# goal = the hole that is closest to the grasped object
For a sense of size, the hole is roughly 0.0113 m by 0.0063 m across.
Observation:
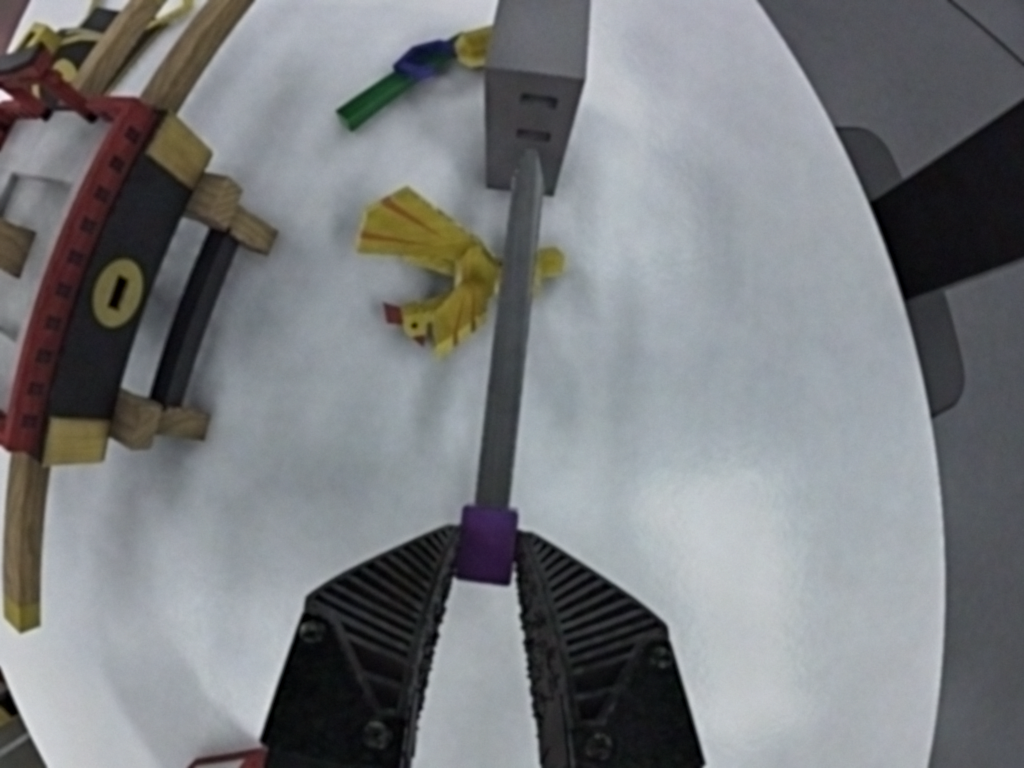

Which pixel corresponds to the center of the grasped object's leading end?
(532, 151)
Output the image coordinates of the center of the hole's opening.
(533, 135)
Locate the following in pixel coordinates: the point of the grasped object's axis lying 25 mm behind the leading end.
(524, 215)
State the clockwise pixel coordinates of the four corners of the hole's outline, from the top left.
(517, 128), (551, 132), (549, 142), (516, 138)
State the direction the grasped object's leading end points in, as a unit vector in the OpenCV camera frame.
[0.11, -0.98, 0.13]
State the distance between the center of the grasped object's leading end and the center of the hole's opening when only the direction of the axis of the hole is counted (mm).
4.1
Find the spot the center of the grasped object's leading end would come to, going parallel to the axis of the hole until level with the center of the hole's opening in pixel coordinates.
(533, 141)
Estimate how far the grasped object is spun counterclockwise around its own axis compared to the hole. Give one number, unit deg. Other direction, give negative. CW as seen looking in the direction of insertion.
5
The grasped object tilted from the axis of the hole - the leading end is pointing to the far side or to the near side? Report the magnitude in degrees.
3° to the far side
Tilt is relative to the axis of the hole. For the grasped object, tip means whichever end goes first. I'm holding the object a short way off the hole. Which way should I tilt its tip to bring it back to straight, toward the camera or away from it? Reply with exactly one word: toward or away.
toward
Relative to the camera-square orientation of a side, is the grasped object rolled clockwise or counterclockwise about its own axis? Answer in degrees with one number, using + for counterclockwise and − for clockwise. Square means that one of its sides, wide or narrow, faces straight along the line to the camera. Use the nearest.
4
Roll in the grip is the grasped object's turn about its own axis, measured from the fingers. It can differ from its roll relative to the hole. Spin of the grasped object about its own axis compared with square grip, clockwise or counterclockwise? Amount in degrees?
7° counterclockwise
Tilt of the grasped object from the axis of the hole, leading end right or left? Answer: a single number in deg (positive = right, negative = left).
0
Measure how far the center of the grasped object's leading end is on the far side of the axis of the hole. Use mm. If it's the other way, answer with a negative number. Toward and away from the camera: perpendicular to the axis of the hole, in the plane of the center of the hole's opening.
3.9
